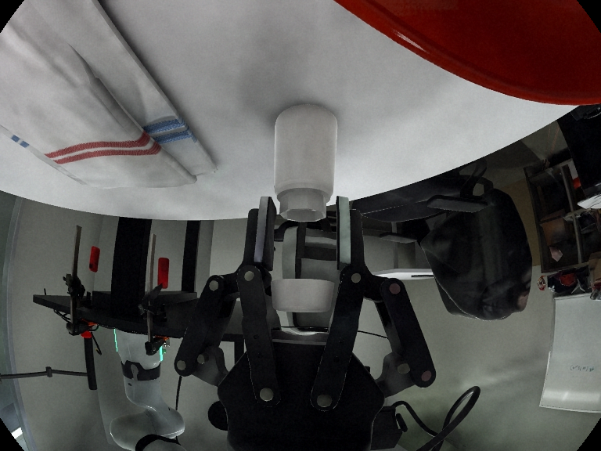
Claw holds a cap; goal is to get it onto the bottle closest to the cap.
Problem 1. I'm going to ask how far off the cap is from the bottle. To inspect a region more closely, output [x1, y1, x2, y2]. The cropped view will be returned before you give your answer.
[210, 150, 420, 360]
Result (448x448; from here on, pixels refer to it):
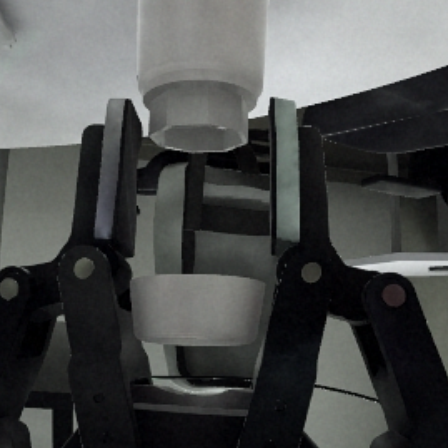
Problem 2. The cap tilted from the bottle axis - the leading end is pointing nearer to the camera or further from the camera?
further
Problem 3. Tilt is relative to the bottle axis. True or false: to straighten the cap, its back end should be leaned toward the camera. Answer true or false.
false
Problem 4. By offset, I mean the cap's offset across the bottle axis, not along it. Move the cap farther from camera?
Yes
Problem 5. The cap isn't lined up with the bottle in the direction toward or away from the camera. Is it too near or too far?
Too near
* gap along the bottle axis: 40 mm
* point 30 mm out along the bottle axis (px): (195, 247)
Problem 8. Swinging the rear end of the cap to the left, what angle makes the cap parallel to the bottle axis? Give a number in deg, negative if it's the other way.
0
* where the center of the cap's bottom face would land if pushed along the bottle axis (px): (201, 125)
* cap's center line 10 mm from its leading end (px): (196, 326)
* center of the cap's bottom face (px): (197, 285)
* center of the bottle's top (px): (198, 139)
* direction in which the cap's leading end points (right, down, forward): [0.03, -0.93, 0.37]
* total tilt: 7°
